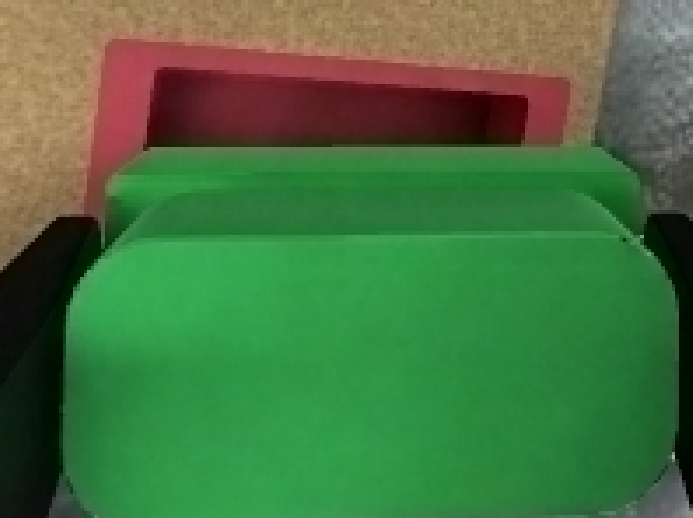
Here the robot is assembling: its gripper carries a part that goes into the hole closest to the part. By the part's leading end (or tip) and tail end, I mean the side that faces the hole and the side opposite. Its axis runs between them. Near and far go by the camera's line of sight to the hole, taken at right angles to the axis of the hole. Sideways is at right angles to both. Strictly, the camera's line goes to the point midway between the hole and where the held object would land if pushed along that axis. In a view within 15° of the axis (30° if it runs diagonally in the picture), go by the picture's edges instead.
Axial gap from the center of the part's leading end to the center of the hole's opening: 32.1 mm
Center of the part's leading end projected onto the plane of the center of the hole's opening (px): [336, 174]
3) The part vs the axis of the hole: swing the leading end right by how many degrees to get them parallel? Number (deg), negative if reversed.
-6.8
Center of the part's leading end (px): [377, 261]
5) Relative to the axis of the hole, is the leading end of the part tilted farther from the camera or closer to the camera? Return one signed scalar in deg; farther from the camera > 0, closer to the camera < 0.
14.5
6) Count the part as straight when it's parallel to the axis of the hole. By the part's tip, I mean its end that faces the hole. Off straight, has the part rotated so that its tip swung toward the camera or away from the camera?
Away from the camera
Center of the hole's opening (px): [341, 175]
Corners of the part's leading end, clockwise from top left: [143, 146], [604, 145], [602, 371], [137, 384]
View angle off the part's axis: 16.7°
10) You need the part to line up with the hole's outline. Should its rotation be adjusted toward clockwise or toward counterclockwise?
It should be adjusted toward clockwise.
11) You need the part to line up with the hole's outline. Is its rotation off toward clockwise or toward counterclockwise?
It's off toward counterclockwise.
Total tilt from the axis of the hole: 16.0°
